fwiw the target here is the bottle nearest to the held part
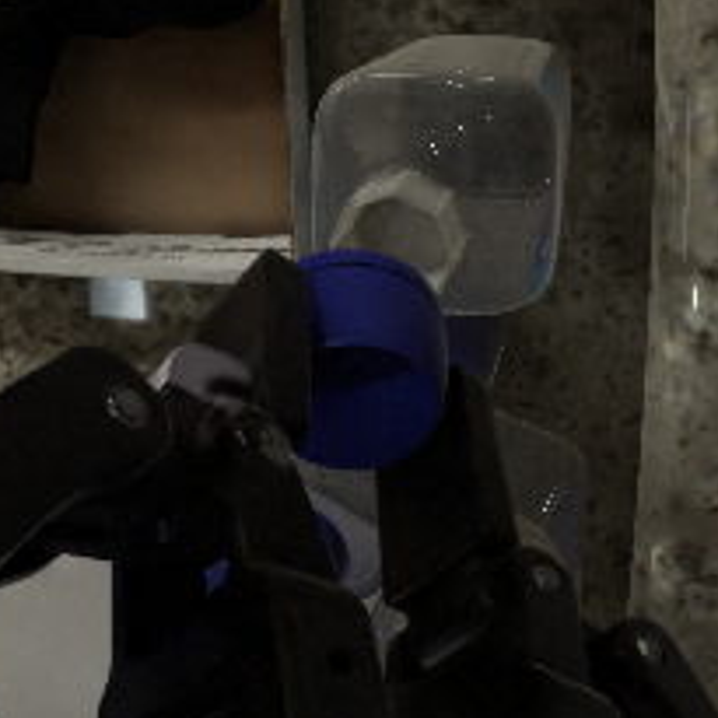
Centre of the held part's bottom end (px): (347, 326)
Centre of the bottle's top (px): (391, 252)
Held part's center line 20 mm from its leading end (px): (353, 404)
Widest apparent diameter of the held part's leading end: 192 px
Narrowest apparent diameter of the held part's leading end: 152 px
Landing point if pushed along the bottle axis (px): (391, 262)
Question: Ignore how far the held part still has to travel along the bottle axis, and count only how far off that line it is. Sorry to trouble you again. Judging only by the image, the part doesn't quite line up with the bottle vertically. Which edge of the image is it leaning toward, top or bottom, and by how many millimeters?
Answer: Bottom, 2.1 mm
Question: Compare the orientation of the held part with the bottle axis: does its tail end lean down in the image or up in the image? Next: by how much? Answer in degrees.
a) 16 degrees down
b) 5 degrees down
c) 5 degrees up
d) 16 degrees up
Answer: a
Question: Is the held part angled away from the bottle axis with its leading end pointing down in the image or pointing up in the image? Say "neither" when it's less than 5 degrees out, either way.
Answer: Up
